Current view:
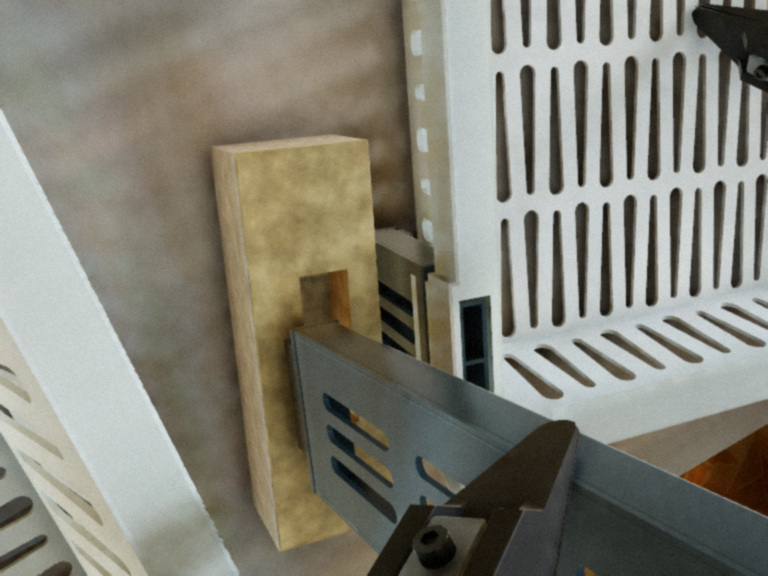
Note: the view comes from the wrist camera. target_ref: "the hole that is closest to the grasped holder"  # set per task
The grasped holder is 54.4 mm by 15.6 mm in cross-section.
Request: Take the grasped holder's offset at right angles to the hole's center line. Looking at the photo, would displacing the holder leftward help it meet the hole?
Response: No
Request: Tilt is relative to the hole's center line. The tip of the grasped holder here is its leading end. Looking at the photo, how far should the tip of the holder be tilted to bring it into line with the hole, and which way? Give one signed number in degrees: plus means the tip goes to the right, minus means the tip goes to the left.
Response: 3°
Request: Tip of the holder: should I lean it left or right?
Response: Right.
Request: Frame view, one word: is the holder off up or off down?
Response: down
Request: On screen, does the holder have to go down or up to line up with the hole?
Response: Up
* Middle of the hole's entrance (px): (330,351)
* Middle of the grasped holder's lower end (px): (303,391)
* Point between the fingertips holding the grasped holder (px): (620,535)
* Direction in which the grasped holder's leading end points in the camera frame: [-0.45, -0.14, 0.88]
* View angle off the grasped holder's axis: 26 degrees
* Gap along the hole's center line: 2.0 mm
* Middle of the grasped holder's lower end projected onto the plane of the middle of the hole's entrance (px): (301,389)
